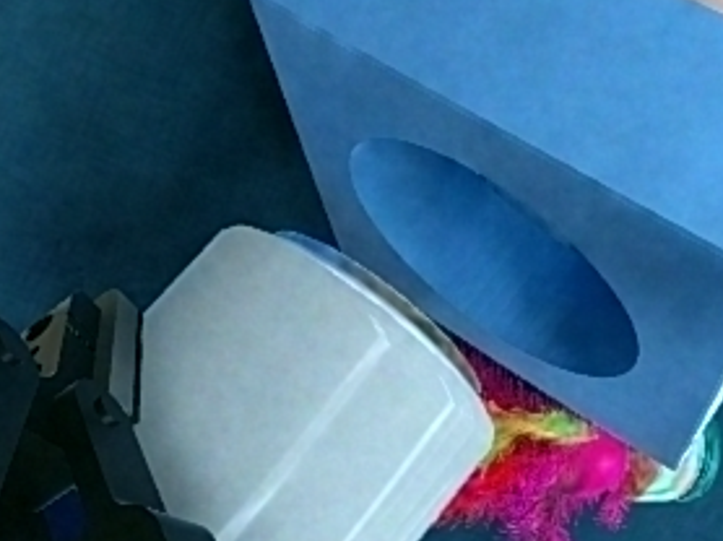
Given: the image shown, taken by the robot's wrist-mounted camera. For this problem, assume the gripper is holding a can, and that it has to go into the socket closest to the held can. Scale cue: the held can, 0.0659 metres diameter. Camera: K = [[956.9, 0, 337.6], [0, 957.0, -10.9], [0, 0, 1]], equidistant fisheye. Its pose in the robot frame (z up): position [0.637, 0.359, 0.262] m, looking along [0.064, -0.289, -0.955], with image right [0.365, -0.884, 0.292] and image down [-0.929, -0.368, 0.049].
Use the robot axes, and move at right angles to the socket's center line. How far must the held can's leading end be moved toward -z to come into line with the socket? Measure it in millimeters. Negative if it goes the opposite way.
-4.6

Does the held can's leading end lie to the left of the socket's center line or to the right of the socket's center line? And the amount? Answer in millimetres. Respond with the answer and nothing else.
left, 10.4 mm

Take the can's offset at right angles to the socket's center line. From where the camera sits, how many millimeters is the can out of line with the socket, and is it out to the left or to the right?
10.4 mm, to the left

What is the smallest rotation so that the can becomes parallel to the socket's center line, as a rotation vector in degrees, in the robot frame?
[-1, -1, -1]

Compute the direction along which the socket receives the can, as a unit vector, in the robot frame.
[0.84, -0.47, -0.26]

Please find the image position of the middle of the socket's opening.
(486, 266)

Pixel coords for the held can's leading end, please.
(376, 315)

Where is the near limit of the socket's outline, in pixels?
(536, 213)

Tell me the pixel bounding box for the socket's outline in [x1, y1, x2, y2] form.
[349, 138, 638, 376]

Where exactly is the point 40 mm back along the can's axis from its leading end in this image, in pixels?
(240, 473)

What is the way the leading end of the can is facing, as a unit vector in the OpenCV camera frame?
[0.63, -0.64, 0.44]

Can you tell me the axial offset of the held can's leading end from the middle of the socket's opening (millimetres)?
22.5 mm

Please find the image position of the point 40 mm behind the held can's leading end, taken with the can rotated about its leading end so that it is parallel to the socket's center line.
(235, 469)

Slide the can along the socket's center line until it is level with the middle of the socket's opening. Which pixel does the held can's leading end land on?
(447, 232)

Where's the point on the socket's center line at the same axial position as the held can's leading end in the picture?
(416, 350)
